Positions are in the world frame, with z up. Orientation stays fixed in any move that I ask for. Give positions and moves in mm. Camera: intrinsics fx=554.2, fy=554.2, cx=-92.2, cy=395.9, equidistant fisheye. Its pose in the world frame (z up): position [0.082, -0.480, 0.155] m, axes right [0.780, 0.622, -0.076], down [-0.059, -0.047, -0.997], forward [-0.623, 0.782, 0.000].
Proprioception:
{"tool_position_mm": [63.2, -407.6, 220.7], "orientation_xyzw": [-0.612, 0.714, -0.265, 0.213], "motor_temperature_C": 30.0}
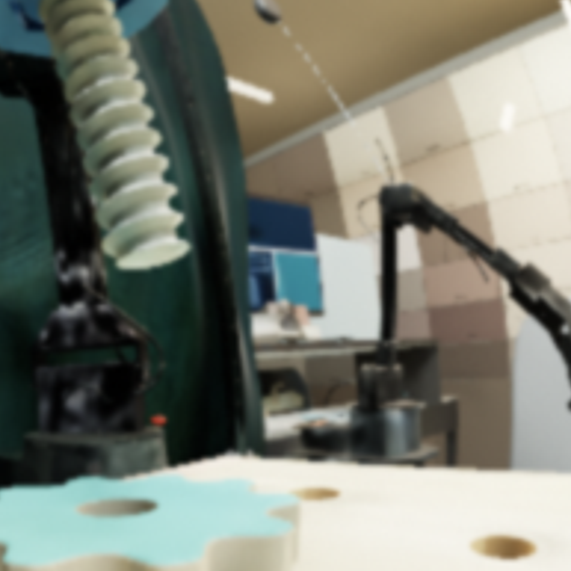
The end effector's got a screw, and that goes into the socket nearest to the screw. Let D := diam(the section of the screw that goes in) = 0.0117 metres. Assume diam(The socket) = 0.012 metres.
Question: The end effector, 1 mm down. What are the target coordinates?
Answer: [63.2, -407.6, 219.7]
